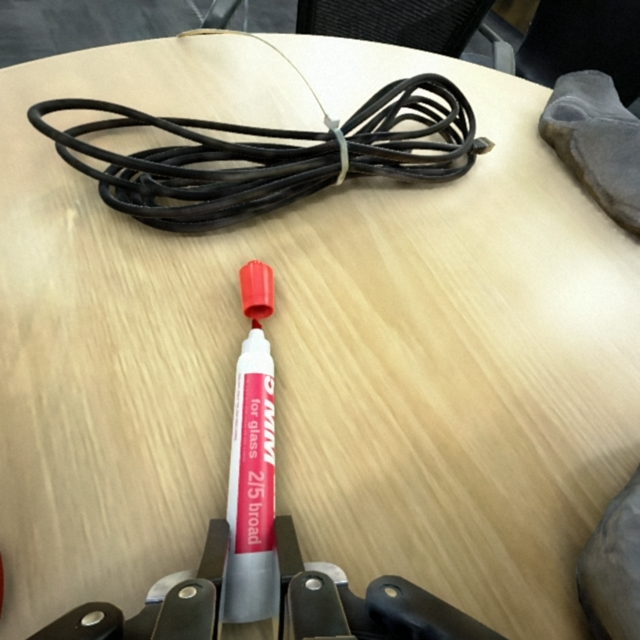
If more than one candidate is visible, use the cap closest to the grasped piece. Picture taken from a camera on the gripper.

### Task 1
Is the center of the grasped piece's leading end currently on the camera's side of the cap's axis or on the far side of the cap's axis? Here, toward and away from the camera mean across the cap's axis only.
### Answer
Far side

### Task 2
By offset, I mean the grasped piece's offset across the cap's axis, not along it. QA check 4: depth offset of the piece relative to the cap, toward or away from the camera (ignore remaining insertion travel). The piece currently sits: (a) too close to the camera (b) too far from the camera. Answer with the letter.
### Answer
b

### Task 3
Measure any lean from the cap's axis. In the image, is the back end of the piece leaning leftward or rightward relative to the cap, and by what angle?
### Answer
Leftward, 4.6°

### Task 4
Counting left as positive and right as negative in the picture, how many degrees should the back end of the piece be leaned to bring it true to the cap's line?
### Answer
-4.6°

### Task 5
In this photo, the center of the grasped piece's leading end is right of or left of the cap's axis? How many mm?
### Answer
Left, 2 mm

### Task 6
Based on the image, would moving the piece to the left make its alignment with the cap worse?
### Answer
Yes

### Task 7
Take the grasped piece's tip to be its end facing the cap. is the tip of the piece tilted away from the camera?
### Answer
yes

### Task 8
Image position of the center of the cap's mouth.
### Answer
(258, 311)

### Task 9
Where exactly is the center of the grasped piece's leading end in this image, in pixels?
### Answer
(255, 320)

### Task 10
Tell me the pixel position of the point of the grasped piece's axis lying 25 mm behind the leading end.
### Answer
(253, 367)

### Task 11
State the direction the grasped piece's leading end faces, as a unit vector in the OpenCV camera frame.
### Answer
[-0.07, -0.85, 0.52]

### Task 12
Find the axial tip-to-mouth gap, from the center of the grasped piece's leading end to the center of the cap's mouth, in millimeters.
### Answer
3 mm

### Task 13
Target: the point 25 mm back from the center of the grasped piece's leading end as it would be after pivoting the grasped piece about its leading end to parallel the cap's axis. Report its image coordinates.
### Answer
(258, 368)

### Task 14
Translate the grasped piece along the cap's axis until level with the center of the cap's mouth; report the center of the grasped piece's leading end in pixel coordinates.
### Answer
(255, 314)
